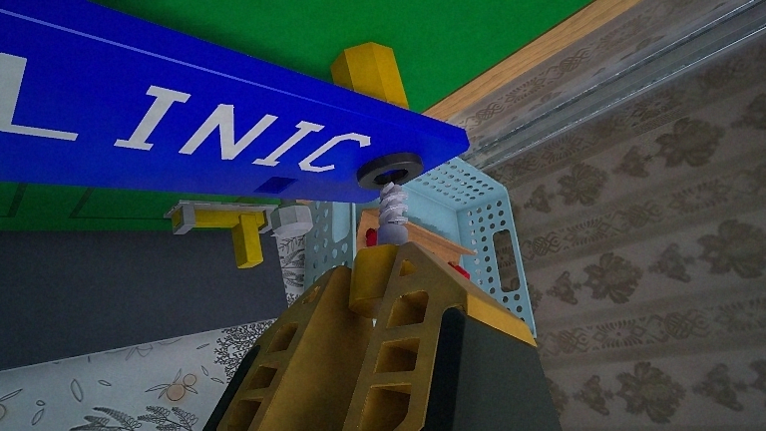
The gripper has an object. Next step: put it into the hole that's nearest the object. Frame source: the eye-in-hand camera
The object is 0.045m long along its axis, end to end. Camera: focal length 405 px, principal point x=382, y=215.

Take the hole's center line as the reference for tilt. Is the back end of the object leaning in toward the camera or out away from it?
toward
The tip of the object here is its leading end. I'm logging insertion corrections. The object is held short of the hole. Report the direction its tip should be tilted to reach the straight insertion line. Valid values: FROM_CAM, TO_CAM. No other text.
TO_CAM
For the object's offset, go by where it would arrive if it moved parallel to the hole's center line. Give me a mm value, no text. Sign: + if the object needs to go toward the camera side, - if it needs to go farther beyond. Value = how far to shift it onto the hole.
3
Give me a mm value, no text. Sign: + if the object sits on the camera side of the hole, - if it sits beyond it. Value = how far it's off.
-3
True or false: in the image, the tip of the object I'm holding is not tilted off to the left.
True
